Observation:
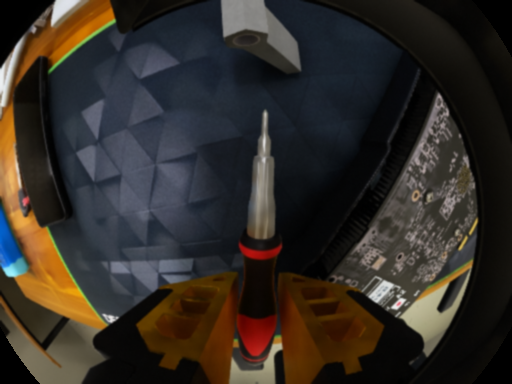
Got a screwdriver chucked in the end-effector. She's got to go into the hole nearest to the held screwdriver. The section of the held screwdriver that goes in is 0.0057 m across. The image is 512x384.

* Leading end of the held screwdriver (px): (265, 109)
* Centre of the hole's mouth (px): (246, 40)
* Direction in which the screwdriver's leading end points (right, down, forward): [0.03, -0.96, -0.27]
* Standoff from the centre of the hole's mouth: 25.9 mm
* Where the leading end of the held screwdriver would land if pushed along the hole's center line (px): (257, 36)
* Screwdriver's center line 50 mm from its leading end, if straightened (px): (275, 250)
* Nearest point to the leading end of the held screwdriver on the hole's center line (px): (253, 110)
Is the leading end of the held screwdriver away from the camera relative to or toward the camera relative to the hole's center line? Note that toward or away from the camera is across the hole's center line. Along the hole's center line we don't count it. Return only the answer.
Toward
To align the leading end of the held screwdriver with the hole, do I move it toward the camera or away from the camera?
Away
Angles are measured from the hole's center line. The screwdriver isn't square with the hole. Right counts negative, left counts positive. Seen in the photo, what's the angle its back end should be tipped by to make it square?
-7°
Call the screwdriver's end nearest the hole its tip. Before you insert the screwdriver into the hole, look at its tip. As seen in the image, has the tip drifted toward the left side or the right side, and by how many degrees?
The right side, 7 degrees
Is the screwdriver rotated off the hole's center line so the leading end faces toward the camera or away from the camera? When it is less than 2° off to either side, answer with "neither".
neither
